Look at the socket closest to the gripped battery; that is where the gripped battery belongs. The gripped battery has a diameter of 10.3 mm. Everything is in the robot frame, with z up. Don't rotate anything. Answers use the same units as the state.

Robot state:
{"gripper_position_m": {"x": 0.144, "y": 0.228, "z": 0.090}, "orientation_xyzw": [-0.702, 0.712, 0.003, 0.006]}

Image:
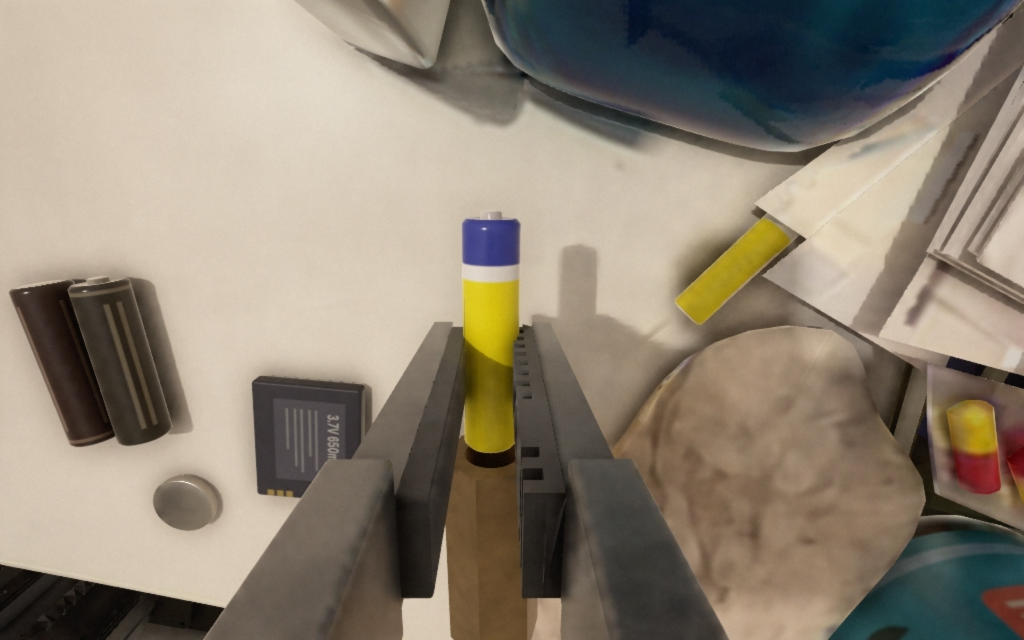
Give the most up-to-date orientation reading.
[-0.702, 0.712, 0.003, 0.006]
